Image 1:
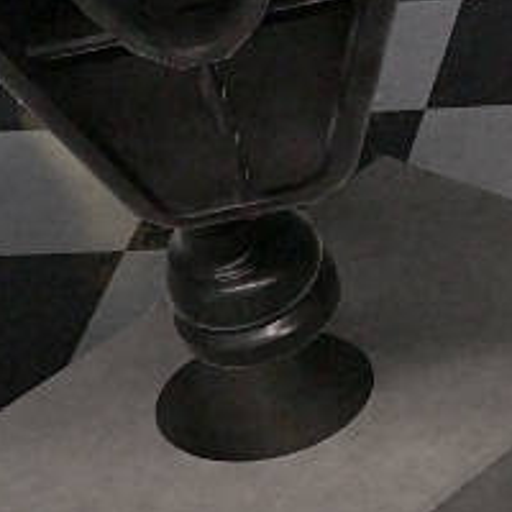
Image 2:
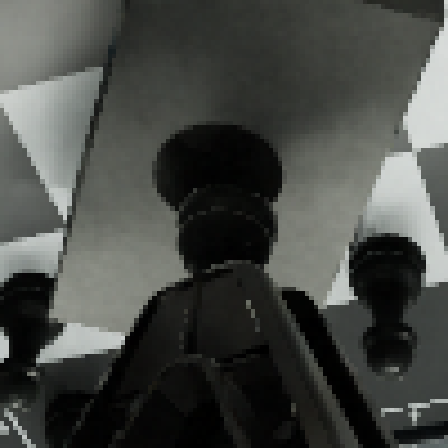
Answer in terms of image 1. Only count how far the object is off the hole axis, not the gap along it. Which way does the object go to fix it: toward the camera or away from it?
Away from the camera, 1.2 mm.

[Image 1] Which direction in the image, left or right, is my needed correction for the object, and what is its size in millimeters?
Left, 1.3 mm

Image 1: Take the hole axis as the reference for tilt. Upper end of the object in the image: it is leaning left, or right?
left

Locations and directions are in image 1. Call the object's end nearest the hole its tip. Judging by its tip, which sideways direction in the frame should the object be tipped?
Left

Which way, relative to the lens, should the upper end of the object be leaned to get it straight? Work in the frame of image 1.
Away from the lens
